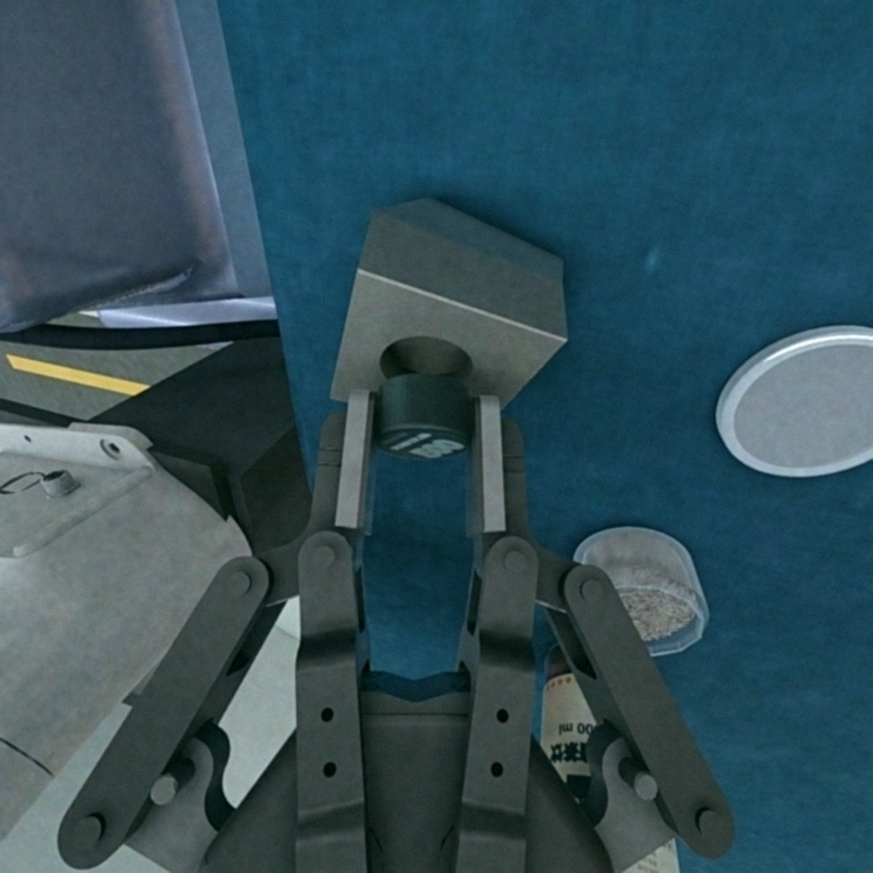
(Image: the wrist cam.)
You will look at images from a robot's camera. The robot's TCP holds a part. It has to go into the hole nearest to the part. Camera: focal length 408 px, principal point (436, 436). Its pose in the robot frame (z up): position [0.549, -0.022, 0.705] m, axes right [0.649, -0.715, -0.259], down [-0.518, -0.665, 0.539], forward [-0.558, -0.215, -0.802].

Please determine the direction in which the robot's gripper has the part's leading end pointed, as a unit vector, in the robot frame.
[0.31, 0.54, -0.79]

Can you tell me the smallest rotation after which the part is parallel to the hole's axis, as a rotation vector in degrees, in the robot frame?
[-8, 5, 0]

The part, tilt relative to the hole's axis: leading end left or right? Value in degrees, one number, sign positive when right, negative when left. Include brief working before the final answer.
Leading end at (424, 396)
10 mm back along its center line: (423, 427)
If it were straight, that would be at (420, 425)
The difference has a component of 2.7 px right
At about 3.51 px/mm, that's 2.7 / 3.51 = 0.8 mm
Its back end leans asin(0.8 / 10) = 5° that way, so its leading end points left
Answer: -5

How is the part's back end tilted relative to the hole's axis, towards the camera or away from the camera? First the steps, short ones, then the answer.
Leading end at (424, 396)
10 mm back along its center line: (423, 427)
If it were straight, that would be at (420, 425)
The difference has a component of 2.6 px away from the camera
At about 1.77 px/mm, that's 2.6 / 1.77 = 1.5 mm
Its back end leans asin(1.5 / 10) = 9° that way, so its leading end points towards the camera
Answer: away

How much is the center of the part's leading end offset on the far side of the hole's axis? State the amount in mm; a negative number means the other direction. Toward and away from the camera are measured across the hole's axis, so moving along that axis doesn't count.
0.0

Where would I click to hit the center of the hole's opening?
(426, 369)

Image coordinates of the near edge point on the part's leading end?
(427, 372)

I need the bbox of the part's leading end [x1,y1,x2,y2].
[376, 372, 471, 414]

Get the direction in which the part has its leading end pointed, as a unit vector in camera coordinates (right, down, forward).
[0.02, -0.94, 0.34]

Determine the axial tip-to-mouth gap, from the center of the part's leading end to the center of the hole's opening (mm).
9.9 mm

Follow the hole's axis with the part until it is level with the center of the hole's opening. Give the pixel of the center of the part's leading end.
(427, 369)

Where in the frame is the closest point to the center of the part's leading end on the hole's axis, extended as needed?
(423, 395)
